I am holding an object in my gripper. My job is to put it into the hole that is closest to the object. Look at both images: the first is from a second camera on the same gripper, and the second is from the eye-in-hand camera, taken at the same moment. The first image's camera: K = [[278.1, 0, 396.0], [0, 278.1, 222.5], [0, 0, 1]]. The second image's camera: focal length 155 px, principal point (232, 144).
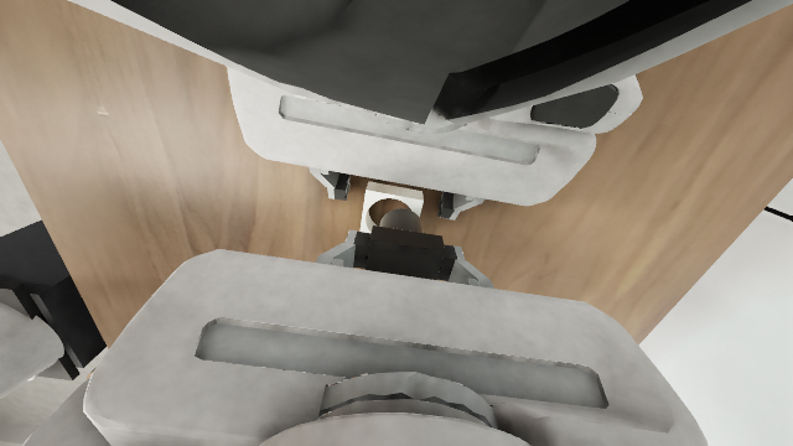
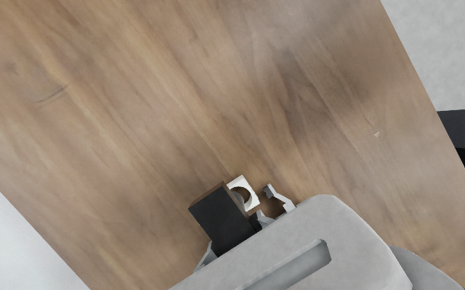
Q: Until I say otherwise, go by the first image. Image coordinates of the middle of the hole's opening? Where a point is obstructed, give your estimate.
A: (390, 220)

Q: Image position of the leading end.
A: (401, 227)

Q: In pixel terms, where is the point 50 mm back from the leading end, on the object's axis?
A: (400, 265)

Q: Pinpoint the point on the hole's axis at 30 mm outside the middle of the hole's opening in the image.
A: (387, 239)

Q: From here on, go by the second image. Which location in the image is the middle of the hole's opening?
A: (238, 199)

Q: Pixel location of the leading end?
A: (232, 202)

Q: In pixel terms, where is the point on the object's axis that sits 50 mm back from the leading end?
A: (231, 223)

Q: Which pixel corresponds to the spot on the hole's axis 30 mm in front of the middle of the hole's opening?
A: (239, 210)

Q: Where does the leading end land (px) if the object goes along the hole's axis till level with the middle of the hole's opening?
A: (232, 201)

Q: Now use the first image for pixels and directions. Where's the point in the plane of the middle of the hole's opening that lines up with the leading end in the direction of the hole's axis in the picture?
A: (401, 225)

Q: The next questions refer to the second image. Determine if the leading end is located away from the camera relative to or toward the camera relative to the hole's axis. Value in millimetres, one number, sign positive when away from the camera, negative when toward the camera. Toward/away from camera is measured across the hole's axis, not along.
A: 3

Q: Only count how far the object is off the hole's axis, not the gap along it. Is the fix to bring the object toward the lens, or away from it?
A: Toward the lens, 3 mm.

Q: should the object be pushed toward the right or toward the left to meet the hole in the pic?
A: toward the right

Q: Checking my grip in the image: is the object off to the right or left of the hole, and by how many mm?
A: Left, 10 mm

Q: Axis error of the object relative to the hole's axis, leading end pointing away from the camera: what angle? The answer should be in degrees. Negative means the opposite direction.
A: 1
